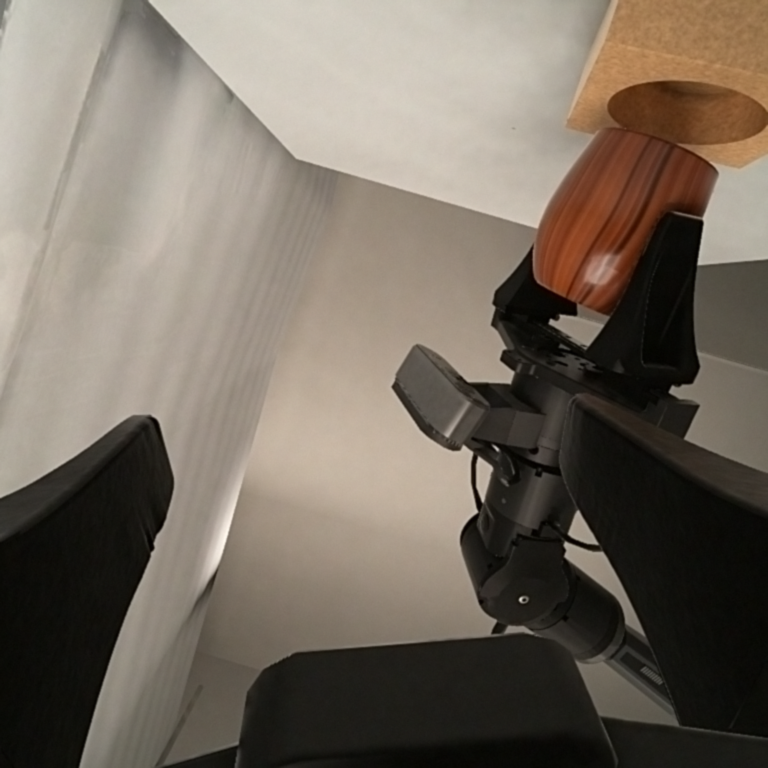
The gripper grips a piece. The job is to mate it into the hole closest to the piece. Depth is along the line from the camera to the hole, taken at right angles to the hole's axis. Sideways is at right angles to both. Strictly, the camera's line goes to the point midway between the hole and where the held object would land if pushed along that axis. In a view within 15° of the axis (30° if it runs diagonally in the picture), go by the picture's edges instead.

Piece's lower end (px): (656, 152)
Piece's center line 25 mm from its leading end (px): (629, 200)
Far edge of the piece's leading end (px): (653, 165)
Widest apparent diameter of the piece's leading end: 131 px
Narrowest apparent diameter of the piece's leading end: 29 px
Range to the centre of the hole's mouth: 33.0 cm
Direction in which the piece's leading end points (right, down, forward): [0.38, -0.85, -0.35]
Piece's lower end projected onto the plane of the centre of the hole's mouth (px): (672, 110)
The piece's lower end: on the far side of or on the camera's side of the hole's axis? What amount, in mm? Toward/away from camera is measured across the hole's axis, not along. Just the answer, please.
5 mm to the camera's side
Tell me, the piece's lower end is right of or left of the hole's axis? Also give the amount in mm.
6 mm left
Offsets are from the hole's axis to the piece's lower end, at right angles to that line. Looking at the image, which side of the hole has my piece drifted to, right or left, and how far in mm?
Left, 6 mm
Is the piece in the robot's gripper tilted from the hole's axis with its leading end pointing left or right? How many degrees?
10 degrees right
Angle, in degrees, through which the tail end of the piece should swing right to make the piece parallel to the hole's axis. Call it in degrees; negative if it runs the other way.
10
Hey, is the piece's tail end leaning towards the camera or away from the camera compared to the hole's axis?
Away
